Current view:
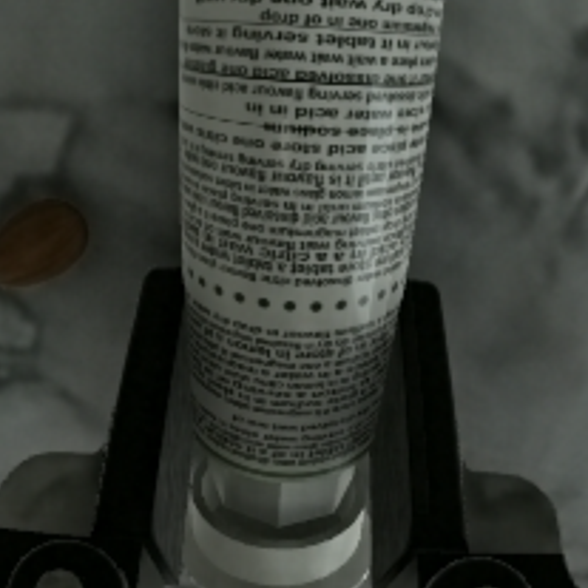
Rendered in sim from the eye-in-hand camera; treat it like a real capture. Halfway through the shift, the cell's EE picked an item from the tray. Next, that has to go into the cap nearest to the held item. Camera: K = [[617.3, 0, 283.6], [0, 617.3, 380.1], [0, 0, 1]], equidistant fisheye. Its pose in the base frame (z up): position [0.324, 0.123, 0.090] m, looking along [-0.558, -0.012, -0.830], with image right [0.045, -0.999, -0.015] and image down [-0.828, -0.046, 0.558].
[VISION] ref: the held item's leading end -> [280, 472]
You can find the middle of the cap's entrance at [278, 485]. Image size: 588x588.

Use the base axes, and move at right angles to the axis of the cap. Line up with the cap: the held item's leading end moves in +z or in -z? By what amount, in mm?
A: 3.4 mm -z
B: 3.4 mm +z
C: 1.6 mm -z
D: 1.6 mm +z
D
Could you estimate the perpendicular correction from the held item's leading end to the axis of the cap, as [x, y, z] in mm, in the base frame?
[0.1, 0.2, 1.6]
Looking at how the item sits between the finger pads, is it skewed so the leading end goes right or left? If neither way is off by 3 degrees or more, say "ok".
ok
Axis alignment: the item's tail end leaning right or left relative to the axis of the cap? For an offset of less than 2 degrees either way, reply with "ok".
ok
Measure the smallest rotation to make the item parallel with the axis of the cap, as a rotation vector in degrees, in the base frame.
[0, 4, 0]
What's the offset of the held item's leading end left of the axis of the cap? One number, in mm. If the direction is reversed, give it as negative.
-0.2
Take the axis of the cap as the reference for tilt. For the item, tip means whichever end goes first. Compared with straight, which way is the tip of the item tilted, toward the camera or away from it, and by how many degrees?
Away from the camera, 4°
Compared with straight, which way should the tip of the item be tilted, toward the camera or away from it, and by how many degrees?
Toward the camera, 4°
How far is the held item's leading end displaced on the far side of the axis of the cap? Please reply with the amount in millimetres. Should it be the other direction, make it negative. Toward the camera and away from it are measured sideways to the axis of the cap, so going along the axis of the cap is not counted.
1.6
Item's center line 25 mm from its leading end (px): [289, 344]
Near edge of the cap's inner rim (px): [275, 541]
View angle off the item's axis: 45 degrees
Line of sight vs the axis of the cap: 48 degrees
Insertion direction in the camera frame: [-0.05, 0.85, 0.53]
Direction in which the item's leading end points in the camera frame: [-0.05, 0.81, 0.59]
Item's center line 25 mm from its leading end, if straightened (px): [288, 337]
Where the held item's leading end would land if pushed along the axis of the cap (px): [280, 478]
